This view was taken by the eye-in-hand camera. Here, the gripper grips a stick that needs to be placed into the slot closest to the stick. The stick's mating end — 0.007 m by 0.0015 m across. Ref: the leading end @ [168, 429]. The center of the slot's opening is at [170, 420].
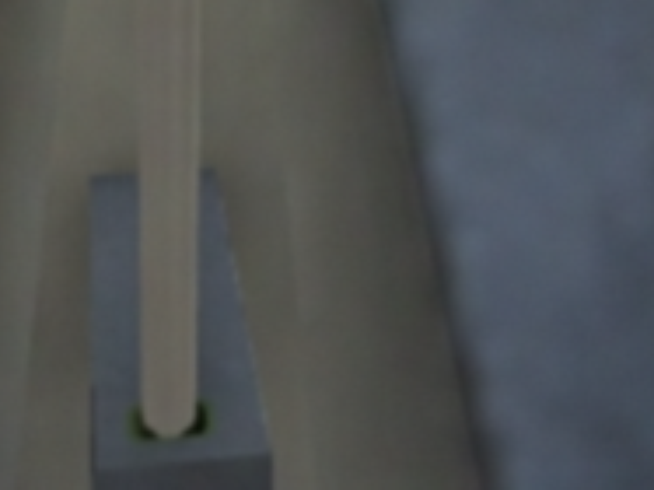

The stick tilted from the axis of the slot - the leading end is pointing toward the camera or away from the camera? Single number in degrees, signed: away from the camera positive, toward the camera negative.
17
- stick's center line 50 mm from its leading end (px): [168, 135]
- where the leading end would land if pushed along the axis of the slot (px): [168, 463]
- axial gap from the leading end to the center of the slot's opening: 0.004 m
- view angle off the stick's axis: 29°
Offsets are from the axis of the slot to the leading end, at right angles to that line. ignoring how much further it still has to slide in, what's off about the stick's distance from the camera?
it's too close
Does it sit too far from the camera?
No.
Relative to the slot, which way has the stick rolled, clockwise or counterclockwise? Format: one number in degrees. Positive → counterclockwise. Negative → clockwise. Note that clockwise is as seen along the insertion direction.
-5
